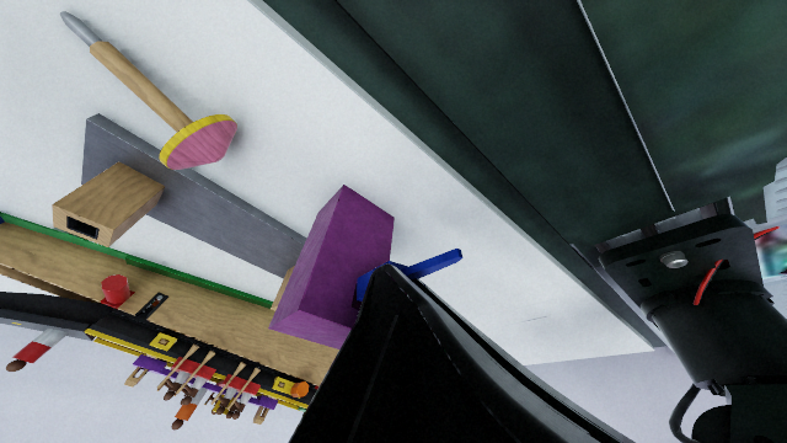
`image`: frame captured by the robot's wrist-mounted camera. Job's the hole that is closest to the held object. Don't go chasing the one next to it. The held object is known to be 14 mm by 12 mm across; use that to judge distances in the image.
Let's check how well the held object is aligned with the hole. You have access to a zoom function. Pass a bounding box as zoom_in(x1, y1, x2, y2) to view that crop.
zoom_in(290, 210, 420, 340)
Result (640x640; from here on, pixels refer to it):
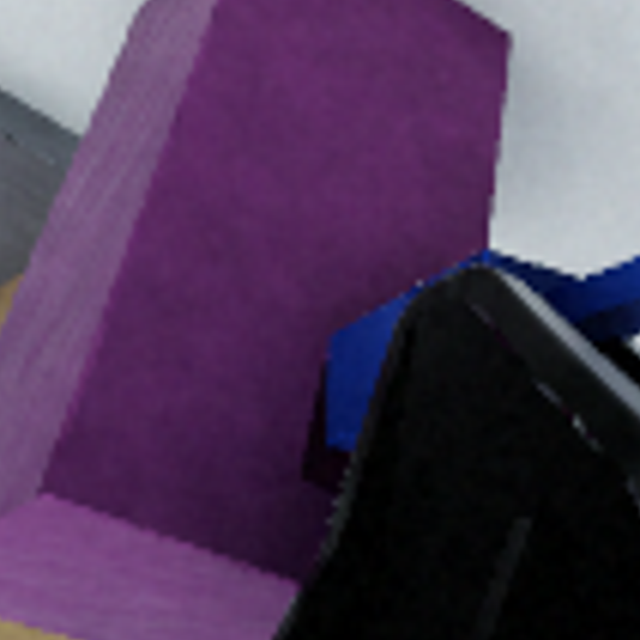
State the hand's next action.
Roll the held object 12° clockwise, as seen from its tail end. Move the held object 3.6 mm toward the bottom of the picture. Then push it straight in.
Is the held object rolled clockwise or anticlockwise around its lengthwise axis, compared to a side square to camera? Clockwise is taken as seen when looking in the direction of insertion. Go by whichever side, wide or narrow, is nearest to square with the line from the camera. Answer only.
Clockwise
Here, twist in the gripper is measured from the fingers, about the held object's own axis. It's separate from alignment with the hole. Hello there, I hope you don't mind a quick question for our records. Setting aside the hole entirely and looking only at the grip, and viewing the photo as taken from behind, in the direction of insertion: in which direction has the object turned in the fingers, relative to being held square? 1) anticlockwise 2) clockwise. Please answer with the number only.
1
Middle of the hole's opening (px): [372, 439]
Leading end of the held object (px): [380, 399]
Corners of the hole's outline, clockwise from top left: [325, 353], [438, 405], [421, 527], [298, 478]
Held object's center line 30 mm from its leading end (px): [565, 311]
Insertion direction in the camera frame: [-0.65, 0.47, 0.59]
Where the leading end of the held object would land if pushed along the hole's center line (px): [359, 409]
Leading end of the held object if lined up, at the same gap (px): [393, 429]
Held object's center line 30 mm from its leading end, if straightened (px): [564, 304]
